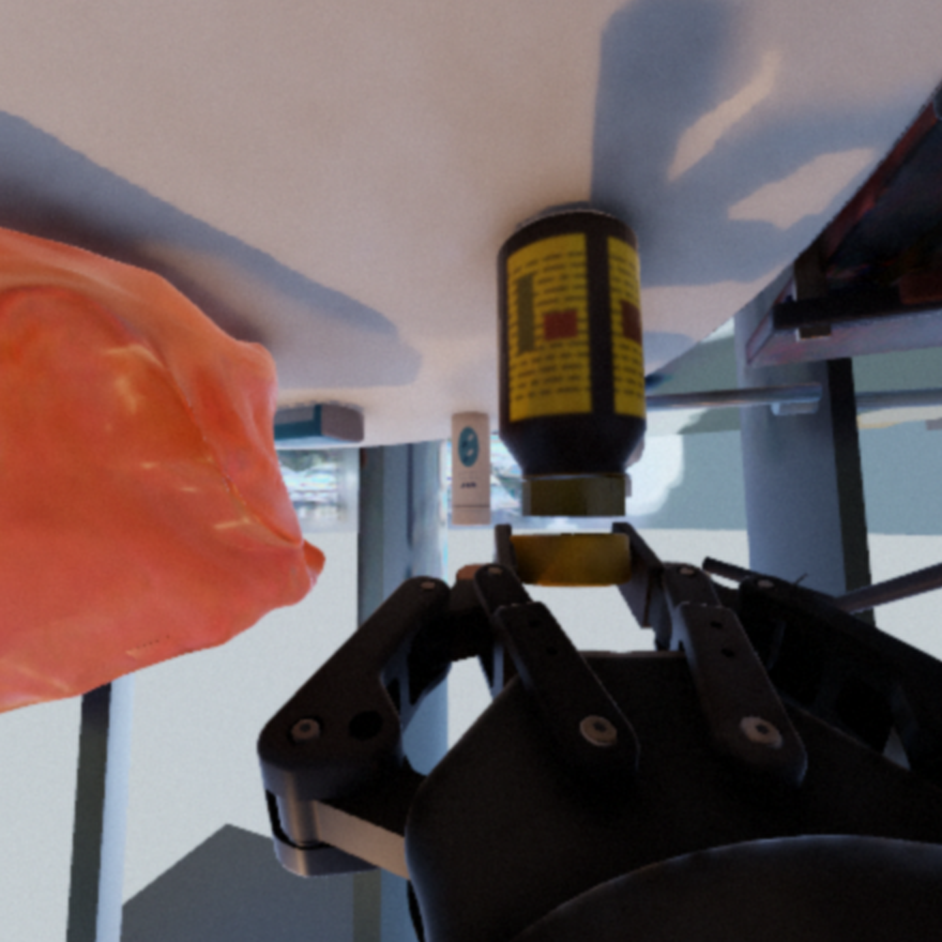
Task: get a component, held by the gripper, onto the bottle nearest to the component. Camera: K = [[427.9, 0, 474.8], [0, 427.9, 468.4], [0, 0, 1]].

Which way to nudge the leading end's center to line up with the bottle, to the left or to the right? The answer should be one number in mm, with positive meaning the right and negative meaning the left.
2

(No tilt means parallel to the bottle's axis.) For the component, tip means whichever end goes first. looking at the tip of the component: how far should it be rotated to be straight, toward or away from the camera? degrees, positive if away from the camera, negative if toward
-3.0°

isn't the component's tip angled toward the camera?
no

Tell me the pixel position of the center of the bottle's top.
(572, 516)

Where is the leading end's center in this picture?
(566, 533)

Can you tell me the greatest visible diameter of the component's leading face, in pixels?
121

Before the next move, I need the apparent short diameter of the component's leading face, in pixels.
2

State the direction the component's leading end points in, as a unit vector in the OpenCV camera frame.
[0.00, -0.99, 0.14]

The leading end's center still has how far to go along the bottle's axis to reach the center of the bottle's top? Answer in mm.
6 mm

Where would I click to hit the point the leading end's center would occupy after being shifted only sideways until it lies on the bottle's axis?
(573, 533)

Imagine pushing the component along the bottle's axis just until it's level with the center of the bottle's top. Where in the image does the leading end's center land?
(566, 516)

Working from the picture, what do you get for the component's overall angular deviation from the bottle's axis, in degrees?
3.0
